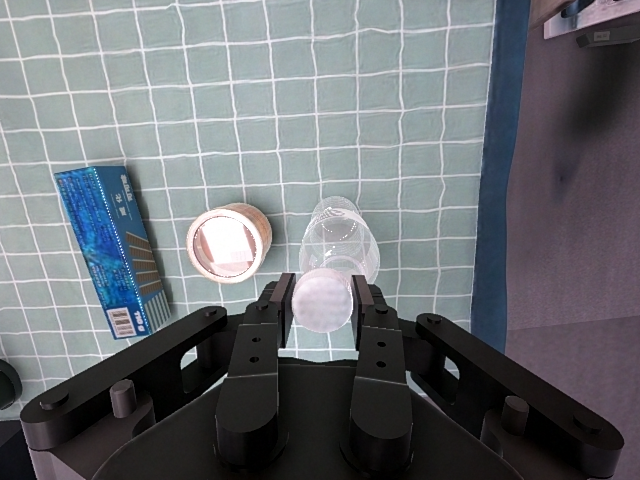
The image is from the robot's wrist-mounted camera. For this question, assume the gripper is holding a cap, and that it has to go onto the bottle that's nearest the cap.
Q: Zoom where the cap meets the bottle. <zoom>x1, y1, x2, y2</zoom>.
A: <zoom>260, 190, 420, 350</zoom>
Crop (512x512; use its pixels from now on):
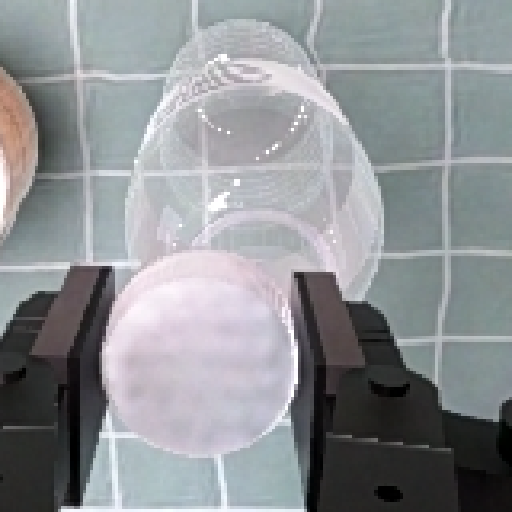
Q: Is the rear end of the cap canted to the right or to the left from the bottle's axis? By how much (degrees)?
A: 0 deg
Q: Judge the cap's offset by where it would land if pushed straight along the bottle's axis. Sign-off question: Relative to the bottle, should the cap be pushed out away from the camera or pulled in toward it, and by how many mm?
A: Out away from the camera, 3.0 mm
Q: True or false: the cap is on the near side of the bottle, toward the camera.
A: True
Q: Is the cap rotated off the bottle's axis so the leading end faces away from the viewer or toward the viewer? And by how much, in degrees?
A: 0 deg
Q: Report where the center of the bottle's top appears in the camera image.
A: (261, 313)
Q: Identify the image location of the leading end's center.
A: (200, 333)
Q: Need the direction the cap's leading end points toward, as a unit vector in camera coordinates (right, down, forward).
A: [0.02, -0.26, 0.97]
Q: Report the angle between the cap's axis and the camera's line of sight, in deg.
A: 25
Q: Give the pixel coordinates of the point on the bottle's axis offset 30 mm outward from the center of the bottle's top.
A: (269, 396)
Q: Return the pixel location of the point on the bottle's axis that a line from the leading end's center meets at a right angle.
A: (264, 349)
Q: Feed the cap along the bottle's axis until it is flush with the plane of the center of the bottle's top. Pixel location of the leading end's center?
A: (202, 299)
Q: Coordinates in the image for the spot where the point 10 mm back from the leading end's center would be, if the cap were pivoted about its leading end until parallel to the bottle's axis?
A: (199, 361)
